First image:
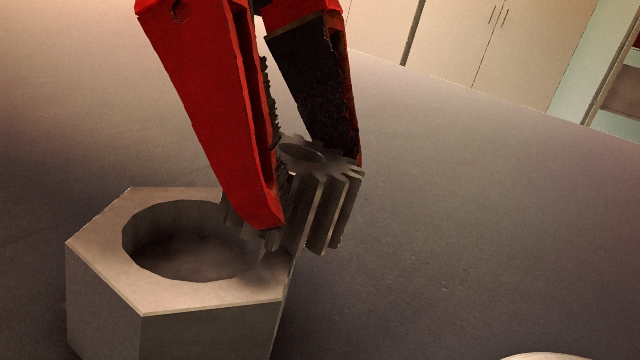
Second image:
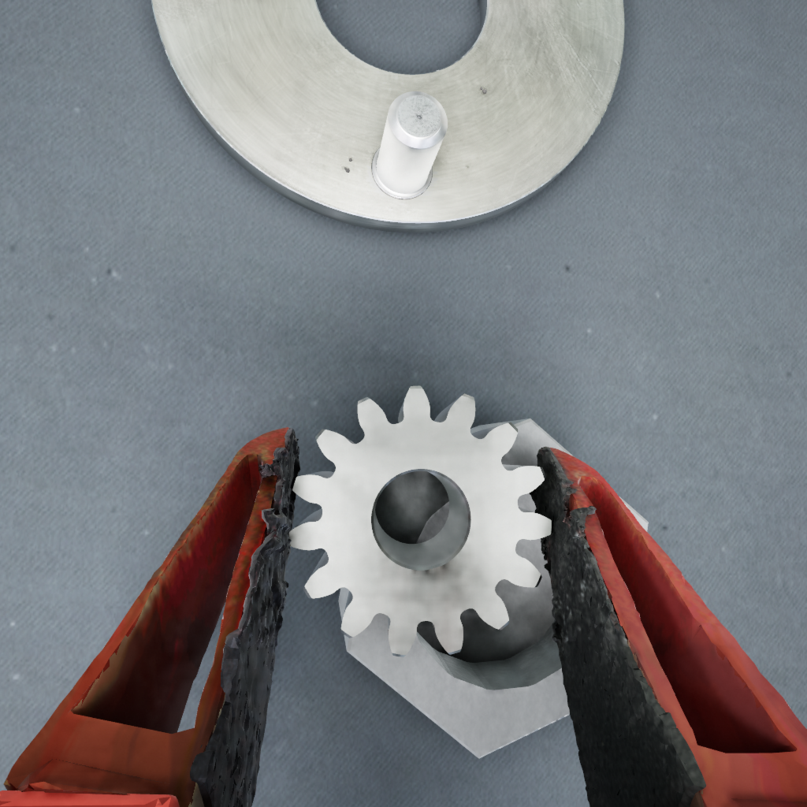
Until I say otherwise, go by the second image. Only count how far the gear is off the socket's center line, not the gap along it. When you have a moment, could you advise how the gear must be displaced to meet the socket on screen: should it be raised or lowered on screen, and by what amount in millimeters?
Lowered, 17.3 mm
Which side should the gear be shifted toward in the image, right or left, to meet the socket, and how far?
Right, 21.1 mm
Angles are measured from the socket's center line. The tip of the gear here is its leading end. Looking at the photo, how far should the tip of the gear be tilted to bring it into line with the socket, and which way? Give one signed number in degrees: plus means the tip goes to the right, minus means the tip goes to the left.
-7°
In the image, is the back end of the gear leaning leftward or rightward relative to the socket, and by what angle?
Leftward, 7°
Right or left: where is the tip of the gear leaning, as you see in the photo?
right
